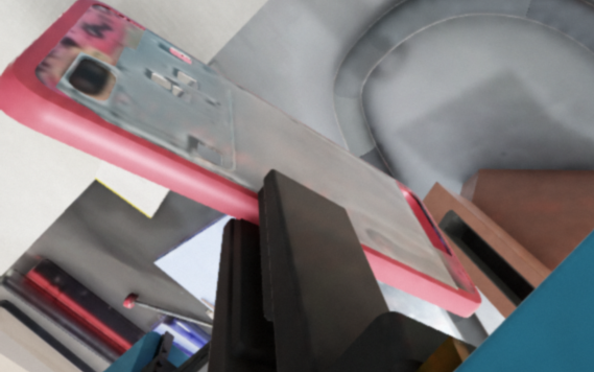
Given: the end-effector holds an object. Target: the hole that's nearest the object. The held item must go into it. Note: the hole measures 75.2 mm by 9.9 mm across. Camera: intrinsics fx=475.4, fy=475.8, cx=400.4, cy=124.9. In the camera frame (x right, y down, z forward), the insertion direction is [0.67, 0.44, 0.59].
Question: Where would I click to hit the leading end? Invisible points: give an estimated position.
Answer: x=443, y=248

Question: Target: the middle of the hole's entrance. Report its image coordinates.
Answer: x=496, y=268

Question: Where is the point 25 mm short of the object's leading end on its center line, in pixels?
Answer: x=401, y=225

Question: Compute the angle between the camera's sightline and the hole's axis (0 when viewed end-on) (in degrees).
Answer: 36.0

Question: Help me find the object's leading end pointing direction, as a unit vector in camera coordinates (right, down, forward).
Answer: [0.69, 0.49, 0.53]

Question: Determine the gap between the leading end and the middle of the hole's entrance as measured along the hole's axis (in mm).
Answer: 26.1

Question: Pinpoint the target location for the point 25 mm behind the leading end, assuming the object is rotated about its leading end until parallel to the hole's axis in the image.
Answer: x=402, y=229

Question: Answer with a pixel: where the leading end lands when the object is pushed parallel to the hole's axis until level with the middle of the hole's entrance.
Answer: x=480, y=265

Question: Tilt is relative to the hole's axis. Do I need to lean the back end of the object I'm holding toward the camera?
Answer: Yes.

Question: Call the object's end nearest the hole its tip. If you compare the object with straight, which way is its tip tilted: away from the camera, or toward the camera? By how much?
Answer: Toward the camera, 3.5 degrees

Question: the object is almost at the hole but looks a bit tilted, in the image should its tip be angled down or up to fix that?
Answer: its tip should be angled up.

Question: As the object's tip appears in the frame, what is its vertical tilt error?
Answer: Tip tilted down

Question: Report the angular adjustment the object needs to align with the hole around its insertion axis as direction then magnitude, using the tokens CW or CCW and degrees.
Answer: CCW 8.0

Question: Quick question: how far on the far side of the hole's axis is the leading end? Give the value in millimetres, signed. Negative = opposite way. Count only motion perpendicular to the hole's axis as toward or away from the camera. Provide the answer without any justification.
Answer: 8.7
